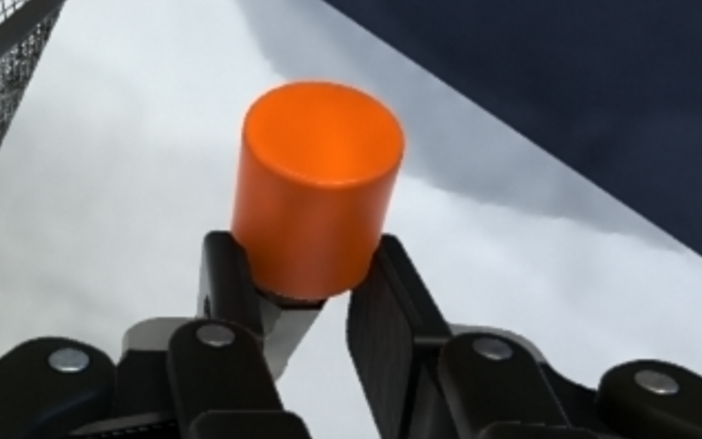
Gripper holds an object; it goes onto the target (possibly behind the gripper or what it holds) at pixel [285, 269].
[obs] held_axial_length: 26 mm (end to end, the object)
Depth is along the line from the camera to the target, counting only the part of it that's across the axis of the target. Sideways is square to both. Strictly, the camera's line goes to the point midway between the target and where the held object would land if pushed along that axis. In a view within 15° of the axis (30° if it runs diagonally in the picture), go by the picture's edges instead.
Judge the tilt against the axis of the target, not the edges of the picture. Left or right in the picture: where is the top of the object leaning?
Left
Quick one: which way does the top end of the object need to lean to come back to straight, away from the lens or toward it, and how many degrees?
Away from the lens, 9°
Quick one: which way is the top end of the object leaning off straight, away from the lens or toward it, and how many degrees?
Toward the lens, 9°
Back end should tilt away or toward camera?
away
